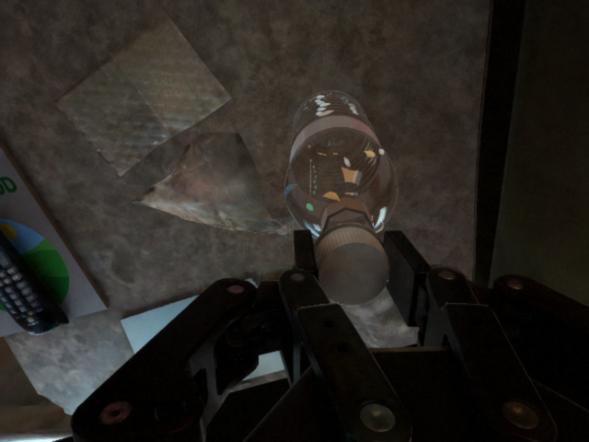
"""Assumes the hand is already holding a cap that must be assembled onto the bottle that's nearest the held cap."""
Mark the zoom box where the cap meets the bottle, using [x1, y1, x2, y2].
[280, 160, 430, 310]
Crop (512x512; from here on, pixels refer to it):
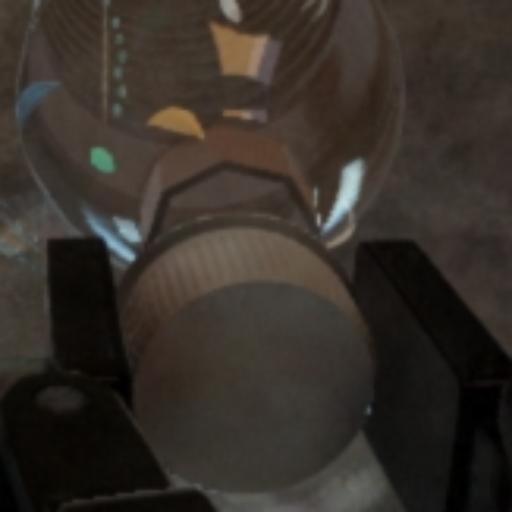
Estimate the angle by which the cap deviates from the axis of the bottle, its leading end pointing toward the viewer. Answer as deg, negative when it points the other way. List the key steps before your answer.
If it were straight, the cap would be seen about 33° from end-on
It's seen about 28° from end-on
Its rear end leans 33 - 28 = 5° toward the viewer, so its leading end points away from the viewer
Final answer: -5
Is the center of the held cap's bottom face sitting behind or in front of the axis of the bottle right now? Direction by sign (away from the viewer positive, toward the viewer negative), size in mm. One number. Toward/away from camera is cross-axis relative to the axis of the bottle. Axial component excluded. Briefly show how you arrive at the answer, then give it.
Leading end at (230, 328), bottle at (232, 240)
Gap along the axis ≈ 25.1 mm
Pushed straight on, it lands at (215, 229)
Its miss has a component of 12.7 px toward the viewer
Scale that way ≈ 6.37 px/mm
Offset = 12.7 / 6.37 = 2.0 mm
Final answer: -2.0
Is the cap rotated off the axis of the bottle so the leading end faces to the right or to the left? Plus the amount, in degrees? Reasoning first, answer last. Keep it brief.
Leading end at (230, 328)
10 mm back along its center line: (245, 367)
If it were straight, that would be at (237, 376)
The difference has a component of 8.5 px to the right
At about 8.79 px/mm, that's 8.5 / 8.79 = 1.0 mm
Its rear end leans asin(1.0 / 10) = 6° that way, so its leading end points to the left
Final answer: 6° left
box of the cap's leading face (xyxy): [105, 211, 355, 439]
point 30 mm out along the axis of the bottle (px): (253, 362)
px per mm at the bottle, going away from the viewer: 6.3
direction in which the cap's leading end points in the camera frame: [-0.04, -0.36, 0.93]
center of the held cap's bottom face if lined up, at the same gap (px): (249, 340)
